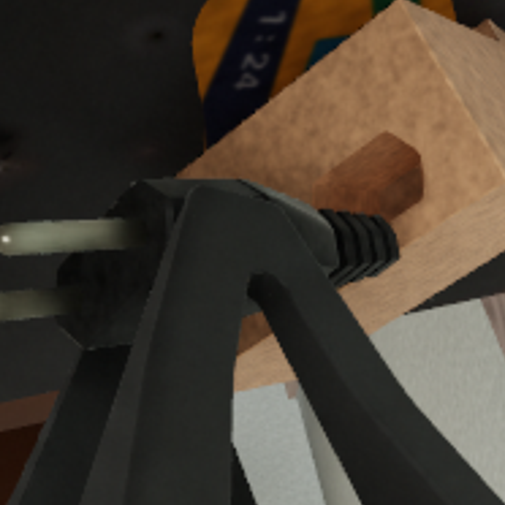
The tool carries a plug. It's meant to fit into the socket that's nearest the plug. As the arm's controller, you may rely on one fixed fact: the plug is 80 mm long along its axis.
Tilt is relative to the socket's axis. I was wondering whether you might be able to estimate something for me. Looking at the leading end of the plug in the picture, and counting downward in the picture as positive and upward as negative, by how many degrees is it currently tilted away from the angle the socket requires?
-4°

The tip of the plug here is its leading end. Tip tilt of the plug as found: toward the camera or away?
As found, the tip is tilted 12° toward the camera.

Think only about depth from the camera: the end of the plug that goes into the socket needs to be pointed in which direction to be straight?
Away from the camera

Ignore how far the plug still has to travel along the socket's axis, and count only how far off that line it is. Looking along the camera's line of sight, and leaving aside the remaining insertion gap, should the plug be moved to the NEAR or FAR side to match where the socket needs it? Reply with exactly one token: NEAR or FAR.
FAR

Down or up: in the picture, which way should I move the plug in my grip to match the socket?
up

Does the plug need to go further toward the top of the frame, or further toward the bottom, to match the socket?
Further toward the top
